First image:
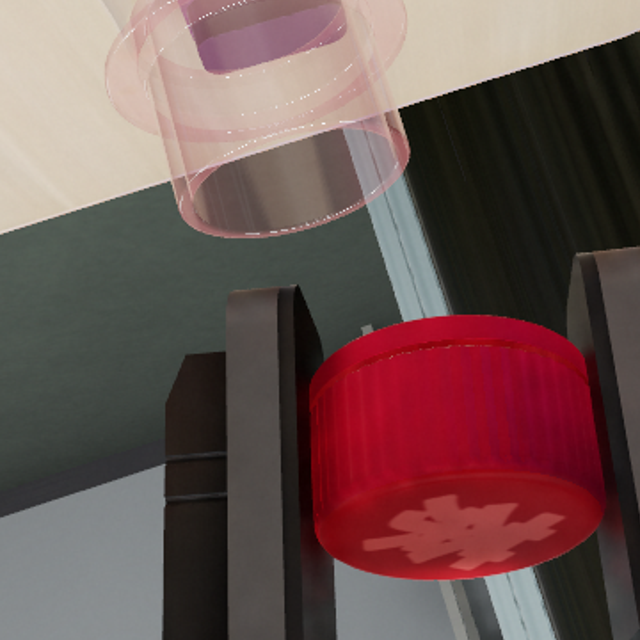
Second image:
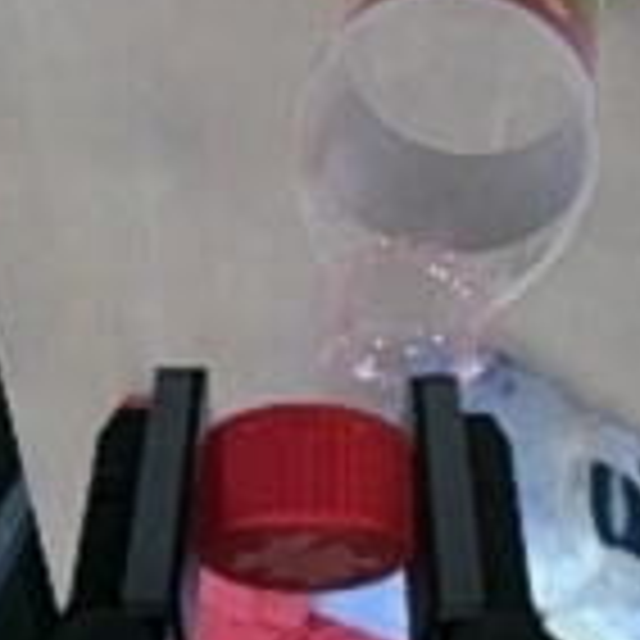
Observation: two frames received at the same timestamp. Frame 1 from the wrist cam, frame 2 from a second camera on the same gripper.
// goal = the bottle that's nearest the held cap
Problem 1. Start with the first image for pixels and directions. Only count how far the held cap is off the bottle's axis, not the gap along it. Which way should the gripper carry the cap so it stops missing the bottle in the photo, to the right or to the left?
It should carry it to the left.

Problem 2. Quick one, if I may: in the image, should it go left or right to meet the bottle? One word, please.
left

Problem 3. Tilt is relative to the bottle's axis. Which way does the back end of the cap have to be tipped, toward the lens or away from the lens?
Away from the lens

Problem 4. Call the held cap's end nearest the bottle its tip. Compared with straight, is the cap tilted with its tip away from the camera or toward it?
It's tilted with its tip away from the camera.

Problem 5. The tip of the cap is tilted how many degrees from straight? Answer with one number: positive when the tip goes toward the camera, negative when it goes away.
-17°

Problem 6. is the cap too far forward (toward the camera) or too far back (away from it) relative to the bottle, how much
too far back, 7.1 mm

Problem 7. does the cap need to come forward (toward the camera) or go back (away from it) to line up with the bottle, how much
forward, 7.1 mm

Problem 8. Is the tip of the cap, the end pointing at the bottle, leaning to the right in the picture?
Yes

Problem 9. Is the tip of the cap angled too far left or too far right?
Too far right
